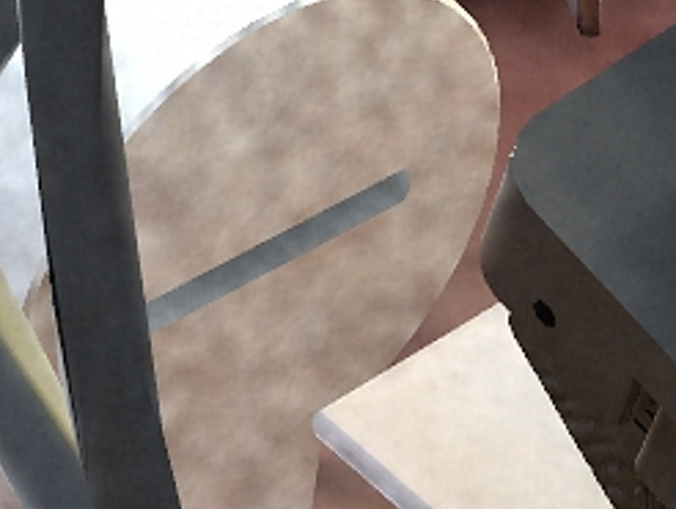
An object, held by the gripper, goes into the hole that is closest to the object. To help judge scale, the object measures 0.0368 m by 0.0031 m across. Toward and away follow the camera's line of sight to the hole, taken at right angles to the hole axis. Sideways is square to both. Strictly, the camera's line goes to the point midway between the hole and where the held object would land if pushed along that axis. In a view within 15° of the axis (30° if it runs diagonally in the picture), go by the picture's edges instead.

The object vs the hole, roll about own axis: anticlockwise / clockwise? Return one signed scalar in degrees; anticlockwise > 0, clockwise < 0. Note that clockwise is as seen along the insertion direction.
4
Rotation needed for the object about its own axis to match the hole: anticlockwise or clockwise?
clockwise
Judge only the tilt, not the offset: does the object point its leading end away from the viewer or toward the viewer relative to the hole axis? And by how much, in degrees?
away, 1°
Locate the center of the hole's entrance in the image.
(265, 257)
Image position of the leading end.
(455, 337)
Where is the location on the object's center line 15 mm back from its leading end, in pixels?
(557, 422)
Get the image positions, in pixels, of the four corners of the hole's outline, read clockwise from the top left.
(115, 319), (411, 164), (408, 198), (114, 353)
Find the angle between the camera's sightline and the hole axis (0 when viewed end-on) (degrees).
56°
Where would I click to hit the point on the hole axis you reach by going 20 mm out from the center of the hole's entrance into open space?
(395, 367)
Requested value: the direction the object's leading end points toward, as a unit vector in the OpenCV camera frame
[-0.63, -0.53, 0.56]
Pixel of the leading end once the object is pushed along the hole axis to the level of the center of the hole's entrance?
(302, 210)
